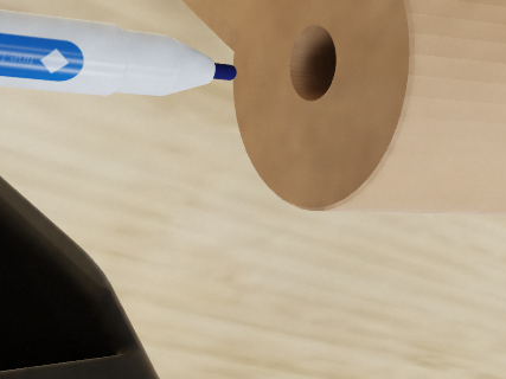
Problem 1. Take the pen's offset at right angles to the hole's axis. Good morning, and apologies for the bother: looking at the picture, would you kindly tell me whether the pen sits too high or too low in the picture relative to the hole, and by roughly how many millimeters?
Too low, by 2.6 mm

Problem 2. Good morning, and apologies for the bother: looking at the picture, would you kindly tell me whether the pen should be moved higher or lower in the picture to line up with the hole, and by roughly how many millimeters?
Higher, by 2.6 mm

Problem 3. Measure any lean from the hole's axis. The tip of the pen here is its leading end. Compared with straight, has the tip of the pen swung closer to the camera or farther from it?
farther

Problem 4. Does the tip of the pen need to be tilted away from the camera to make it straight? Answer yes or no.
no

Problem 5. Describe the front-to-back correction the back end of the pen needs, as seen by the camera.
Leaning away from the camera

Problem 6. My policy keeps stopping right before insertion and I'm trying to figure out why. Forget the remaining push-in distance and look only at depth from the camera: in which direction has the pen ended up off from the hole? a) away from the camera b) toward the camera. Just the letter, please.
a

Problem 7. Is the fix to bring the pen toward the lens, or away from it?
Toward the lens, 3.3 mm.
